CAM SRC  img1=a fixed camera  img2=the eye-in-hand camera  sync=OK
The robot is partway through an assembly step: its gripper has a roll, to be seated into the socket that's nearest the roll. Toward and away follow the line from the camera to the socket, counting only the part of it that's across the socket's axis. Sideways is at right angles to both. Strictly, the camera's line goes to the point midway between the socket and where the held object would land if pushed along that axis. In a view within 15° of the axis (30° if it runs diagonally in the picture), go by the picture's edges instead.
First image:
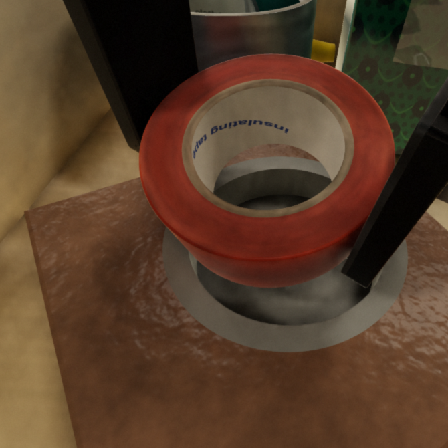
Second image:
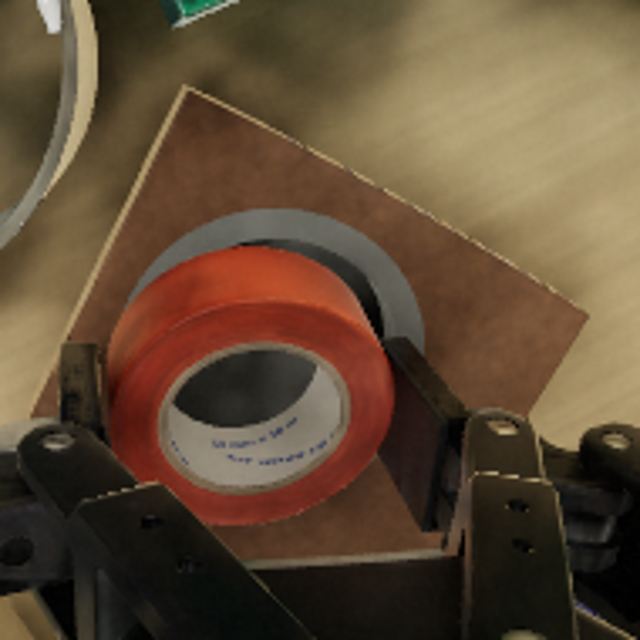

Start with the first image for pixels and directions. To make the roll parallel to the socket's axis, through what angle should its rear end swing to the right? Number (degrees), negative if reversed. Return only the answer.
4
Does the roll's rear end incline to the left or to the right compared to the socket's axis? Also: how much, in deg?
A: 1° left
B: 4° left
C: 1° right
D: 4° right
B
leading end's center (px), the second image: (239, 364)
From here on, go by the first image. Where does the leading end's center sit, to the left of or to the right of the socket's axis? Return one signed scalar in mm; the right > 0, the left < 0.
-5.0
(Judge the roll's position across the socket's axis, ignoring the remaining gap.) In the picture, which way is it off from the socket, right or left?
left
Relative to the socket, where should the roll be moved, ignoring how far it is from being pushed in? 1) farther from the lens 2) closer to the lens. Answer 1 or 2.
2
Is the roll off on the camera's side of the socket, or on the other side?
the other side
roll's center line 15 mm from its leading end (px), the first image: (269, 154)
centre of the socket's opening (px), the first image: (289, 233)
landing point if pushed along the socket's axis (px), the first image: (273, 213)
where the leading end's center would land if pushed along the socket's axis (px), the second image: (235, 350)
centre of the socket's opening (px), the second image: (272, 365)
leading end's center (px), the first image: (273, 192)
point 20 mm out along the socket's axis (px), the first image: (295, 176)
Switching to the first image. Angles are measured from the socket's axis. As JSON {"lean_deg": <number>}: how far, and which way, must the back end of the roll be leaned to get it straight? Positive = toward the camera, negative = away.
{"lean_deg": -14}
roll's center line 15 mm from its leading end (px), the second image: (251, 410)
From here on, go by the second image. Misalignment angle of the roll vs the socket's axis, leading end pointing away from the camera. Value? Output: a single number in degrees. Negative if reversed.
-14
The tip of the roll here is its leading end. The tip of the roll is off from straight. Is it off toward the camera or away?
toward
